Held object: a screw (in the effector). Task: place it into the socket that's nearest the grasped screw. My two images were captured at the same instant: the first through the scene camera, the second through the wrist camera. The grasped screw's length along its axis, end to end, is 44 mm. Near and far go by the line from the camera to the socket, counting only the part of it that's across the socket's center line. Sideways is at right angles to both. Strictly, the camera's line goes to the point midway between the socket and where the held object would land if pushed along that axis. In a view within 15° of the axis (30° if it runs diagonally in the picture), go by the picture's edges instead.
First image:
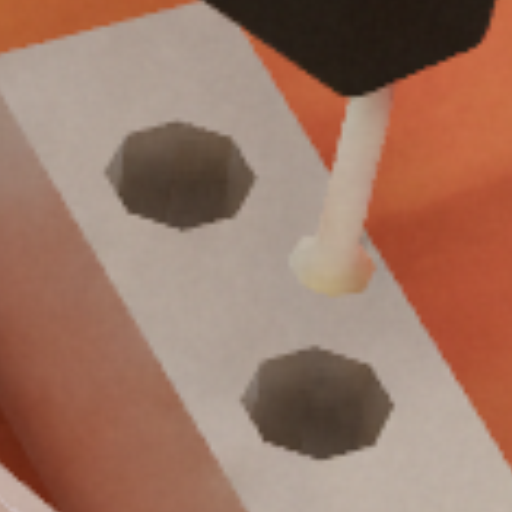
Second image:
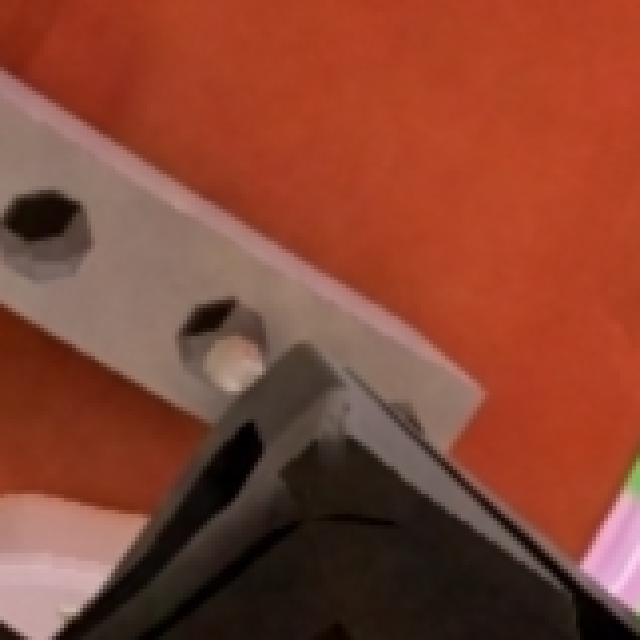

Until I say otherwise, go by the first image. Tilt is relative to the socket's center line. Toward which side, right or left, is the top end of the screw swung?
right

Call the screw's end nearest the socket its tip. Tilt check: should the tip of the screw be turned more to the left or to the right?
right

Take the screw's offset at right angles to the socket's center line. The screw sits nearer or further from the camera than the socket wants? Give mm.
Further, 2.5 mm.

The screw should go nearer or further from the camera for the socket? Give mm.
Nearer, 2.5 mm.

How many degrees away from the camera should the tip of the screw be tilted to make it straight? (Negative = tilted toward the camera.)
6.0°

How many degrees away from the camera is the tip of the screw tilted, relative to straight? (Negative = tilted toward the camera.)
-6.0°
